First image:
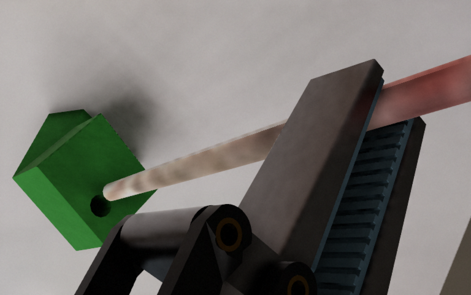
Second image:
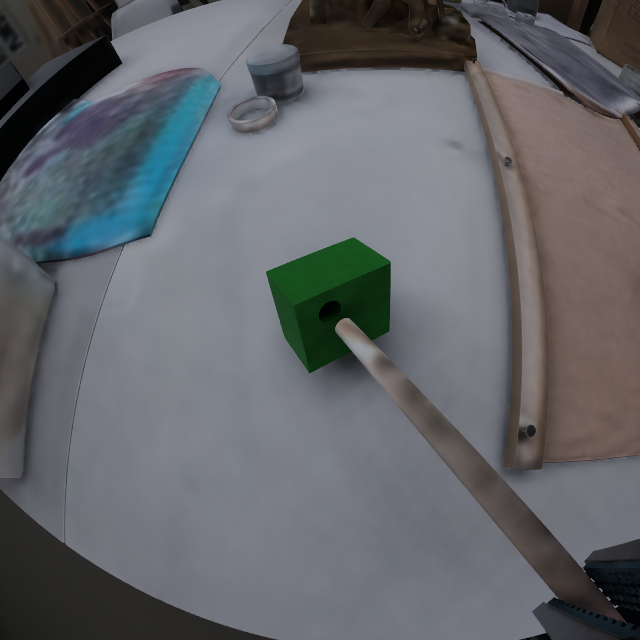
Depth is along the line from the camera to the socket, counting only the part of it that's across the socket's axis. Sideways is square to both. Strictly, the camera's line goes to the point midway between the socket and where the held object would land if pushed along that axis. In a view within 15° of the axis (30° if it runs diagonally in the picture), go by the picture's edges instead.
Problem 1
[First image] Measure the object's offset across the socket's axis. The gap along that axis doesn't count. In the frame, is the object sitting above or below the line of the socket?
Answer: Above
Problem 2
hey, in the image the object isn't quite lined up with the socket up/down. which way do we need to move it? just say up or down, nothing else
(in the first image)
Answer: down
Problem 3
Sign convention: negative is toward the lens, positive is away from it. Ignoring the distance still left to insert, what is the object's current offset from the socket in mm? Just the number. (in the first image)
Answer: 3.9
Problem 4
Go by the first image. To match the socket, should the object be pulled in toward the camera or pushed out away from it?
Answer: Pulled in
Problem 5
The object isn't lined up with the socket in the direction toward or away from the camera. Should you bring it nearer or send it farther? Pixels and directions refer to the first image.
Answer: Nearer
